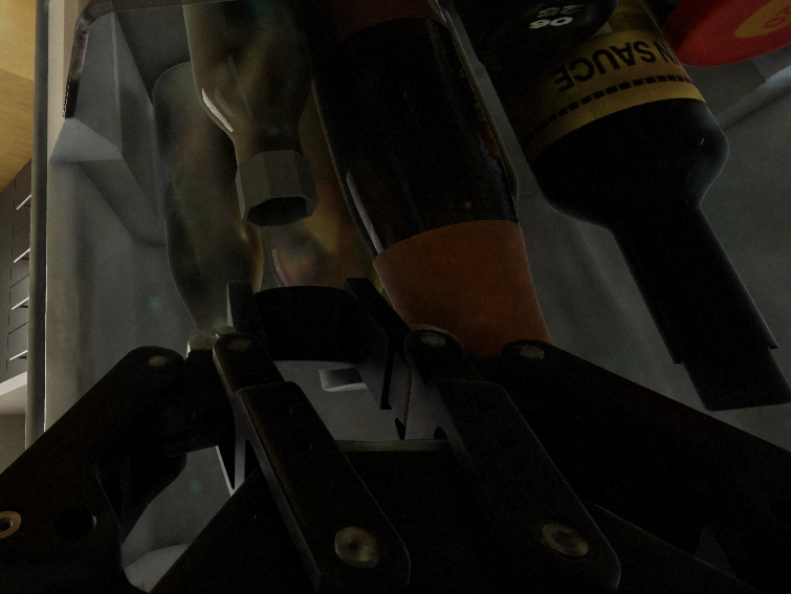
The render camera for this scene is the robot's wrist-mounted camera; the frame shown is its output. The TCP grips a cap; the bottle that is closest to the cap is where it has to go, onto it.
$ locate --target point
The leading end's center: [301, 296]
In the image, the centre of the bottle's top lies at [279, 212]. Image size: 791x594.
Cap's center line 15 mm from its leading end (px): [304, 348]
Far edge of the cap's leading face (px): [304, 306]
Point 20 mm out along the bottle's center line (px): [290, 269]
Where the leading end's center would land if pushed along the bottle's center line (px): [283, 207]
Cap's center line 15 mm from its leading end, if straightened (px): [312, 347]

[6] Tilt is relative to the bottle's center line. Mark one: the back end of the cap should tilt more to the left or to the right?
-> right

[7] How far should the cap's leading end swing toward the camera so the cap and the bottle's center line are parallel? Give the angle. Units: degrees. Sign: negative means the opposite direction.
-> -3

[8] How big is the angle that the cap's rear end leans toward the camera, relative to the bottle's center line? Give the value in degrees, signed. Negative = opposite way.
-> -3

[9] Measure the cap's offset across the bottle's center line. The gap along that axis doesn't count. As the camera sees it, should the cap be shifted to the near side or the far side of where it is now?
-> the far side

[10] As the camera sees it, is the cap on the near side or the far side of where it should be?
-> the near side
